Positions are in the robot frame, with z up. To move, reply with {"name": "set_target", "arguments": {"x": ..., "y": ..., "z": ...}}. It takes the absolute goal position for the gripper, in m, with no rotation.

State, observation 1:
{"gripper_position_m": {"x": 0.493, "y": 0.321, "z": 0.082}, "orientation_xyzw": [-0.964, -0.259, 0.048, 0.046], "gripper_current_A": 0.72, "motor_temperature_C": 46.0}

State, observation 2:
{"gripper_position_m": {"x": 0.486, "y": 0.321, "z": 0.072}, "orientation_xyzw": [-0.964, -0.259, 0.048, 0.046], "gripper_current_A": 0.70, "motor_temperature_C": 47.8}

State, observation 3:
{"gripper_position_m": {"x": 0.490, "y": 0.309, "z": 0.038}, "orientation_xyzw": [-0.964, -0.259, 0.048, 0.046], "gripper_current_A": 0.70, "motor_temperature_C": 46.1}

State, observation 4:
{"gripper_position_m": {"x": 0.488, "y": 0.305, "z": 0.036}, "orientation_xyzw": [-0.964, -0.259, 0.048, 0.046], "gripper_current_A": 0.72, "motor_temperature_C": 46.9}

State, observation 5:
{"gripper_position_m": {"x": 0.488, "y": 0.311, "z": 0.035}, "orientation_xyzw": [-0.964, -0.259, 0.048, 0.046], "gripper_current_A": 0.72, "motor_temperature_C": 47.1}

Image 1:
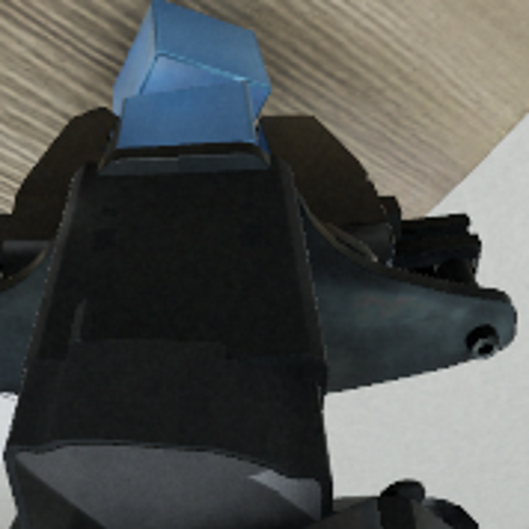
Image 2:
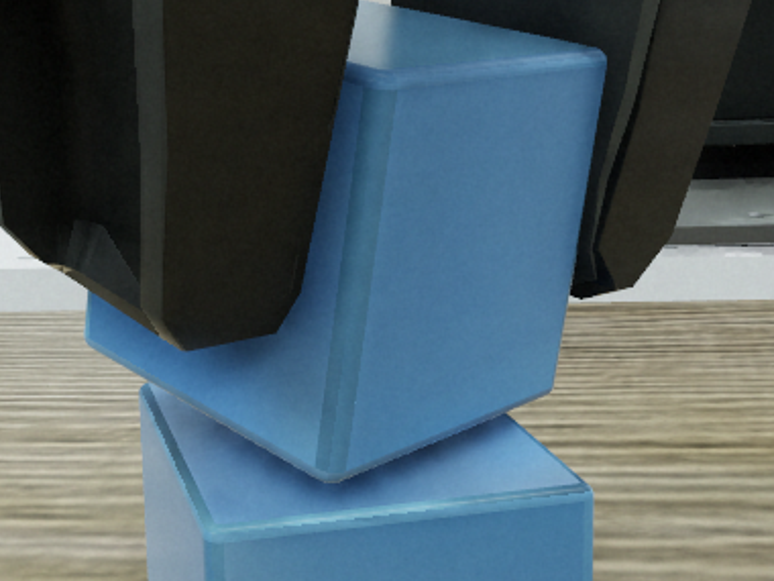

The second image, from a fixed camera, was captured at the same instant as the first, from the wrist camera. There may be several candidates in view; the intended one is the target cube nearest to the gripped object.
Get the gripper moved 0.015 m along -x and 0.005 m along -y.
{"name": "set_target", "arguments": {"x": 0.473, "y": 0.306, "z": 0.035}}
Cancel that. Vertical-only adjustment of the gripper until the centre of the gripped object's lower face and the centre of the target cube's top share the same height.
{"name": "set_target", "arguments": {"x": 0.488, "y": 0.311, "z": 0.031}}
